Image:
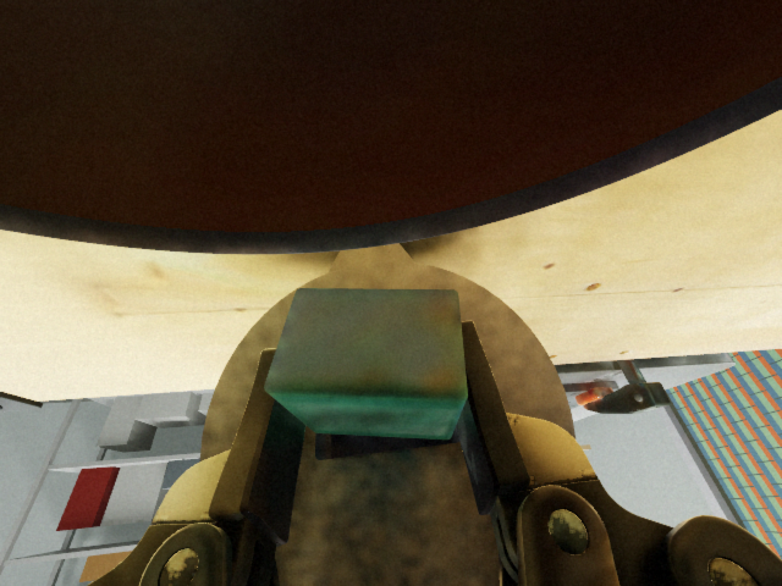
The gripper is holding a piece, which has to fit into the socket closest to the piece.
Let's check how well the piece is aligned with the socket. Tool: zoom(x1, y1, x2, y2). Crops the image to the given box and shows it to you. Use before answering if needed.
zoom(300, 270, 550, 520)
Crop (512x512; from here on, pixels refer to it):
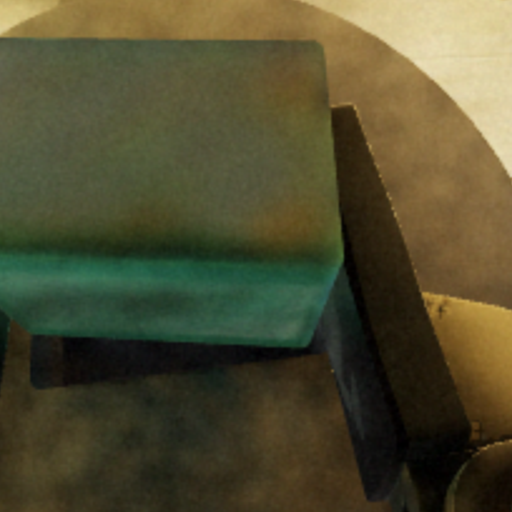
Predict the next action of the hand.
Swing the piece's rear end 4° toward the bottom of the picture, pivoting on its leading end. Turn it 10° counterclockwise, as seen from its rear end. Then push it straight in.
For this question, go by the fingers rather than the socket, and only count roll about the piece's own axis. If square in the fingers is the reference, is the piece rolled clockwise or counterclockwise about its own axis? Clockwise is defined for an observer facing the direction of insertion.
clockwise
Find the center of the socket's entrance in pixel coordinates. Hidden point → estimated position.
[171, 265]
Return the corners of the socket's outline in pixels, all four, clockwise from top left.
[34, 191], [290, 160], [332, 352], [29, 391]
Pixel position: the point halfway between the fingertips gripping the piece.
[147, 166]
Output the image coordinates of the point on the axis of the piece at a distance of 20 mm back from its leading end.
[159, 197]
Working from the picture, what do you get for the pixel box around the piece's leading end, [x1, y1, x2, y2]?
[26, 170, 309, 351]
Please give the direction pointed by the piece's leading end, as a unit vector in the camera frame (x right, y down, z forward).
[0.06, 0.61, 0.79]
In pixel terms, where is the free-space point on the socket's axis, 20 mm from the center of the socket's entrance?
[161, 227]
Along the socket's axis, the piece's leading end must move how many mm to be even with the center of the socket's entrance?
Hard to tell when looking along the axis: roughly 0 to 7 mm. A side view would settle it.
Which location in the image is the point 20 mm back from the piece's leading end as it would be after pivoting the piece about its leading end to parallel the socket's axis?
[161, 208]
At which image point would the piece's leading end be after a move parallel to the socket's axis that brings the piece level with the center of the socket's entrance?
[174, 259]
